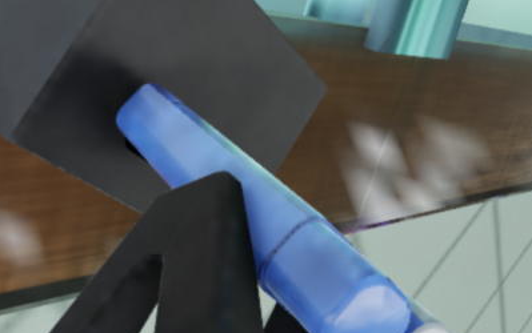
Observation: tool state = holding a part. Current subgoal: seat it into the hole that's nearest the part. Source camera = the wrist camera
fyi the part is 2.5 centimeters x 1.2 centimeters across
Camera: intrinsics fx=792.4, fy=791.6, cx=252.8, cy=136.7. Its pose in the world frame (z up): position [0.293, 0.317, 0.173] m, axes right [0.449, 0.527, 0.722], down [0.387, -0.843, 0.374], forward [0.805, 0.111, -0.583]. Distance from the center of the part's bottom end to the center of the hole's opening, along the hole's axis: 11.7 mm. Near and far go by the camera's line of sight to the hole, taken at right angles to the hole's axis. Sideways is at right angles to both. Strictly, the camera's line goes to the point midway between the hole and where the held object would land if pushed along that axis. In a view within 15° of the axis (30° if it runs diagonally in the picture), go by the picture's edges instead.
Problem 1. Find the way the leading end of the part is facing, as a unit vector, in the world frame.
[0.39, 0.14, -0.91]
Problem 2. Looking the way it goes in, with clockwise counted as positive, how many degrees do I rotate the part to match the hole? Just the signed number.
-6
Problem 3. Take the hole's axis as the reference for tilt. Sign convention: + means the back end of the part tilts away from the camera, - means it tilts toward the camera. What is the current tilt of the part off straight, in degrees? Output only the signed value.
-23
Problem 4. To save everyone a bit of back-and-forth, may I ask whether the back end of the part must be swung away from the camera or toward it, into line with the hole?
Away
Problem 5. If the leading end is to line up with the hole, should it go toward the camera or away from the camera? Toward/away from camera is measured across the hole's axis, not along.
Away
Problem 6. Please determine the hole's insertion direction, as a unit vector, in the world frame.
[0.00, 0.00, -1.00]
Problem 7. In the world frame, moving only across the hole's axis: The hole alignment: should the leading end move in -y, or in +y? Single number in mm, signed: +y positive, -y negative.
0.8
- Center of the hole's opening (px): [173, 138]
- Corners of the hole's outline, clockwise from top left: [157, 83], [220, 134], [187, 188], [118, 143]
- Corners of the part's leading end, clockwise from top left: [150, 75], [230, 151], [191, 193], [107, 119]
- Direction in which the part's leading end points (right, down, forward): [-0.41, -0.31, 0.86]
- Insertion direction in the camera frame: [-0.72, -0.37, 0.58]
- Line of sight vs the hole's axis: 49°
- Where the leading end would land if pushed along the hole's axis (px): [135, 115]
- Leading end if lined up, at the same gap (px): [208, 158]
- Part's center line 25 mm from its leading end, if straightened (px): [261, 186]
